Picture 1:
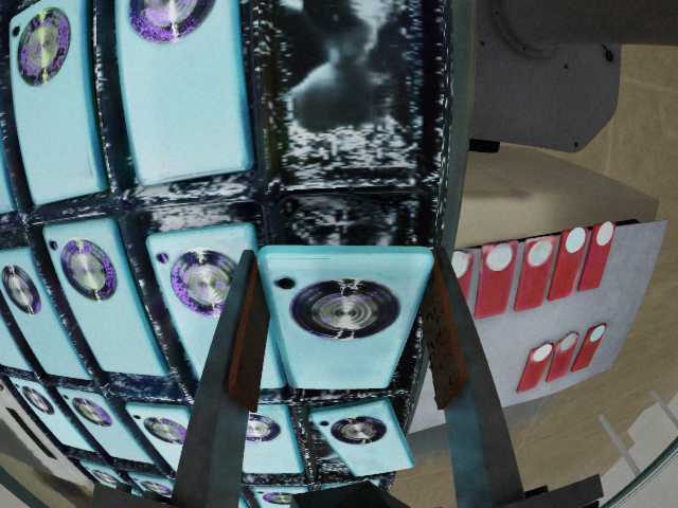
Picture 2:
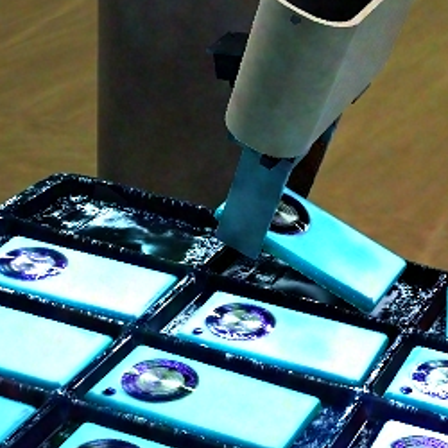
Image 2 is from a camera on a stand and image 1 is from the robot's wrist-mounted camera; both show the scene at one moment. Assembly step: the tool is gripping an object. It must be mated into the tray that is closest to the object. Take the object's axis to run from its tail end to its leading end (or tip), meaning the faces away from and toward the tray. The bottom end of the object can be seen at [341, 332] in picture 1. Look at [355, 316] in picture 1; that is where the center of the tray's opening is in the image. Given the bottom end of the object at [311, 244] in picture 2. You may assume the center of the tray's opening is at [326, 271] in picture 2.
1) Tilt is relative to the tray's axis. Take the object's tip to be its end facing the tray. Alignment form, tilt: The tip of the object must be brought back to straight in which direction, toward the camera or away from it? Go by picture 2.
The tip must be brought back 11° toward the camera.
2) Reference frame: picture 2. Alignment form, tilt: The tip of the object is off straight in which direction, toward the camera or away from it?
The tip is off straight by 11° away from the camera.
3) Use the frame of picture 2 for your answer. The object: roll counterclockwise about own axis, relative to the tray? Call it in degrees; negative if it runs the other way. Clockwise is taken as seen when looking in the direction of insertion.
-1
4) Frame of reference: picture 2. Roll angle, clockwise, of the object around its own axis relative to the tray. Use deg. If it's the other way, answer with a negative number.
1
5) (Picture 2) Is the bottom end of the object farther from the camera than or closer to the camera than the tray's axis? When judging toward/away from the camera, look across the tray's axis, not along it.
closer
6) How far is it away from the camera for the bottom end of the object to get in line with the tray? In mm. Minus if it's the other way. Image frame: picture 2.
5
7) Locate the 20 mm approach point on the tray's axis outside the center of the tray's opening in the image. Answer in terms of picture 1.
[361, 343]
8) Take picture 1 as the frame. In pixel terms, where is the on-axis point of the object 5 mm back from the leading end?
[342, 342]
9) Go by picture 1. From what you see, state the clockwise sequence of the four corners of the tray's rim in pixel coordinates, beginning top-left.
[272, 196], [435, 190], [408, 390], [298, 400]
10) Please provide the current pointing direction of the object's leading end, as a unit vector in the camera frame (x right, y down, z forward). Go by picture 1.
[-0.01, -0.72, 0.70]
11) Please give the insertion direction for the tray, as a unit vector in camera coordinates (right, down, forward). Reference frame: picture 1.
[-0.08, -0.45, 0.89]
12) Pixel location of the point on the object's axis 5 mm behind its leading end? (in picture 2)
[314, 238]
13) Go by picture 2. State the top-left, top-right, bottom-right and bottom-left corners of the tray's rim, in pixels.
[203, 269], [254, 222], [443, 273], [406, 325]
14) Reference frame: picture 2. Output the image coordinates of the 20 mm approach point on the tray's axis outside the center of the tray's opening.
[328, 241]
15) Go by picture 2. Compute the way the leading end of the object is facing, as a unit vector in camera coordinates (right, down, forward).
[-0.41, 0.71, 0.57]
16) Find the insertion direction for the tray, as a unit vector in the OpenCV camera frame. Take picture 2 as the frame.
[-0.14, 0.87, 0.47]
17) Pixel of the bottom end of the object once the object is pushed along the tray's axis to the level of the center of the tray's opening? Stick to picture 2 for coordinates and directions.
[308, 274]
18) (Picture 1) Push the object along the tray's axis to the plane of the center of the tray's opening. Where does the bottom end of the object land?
[338, 305]
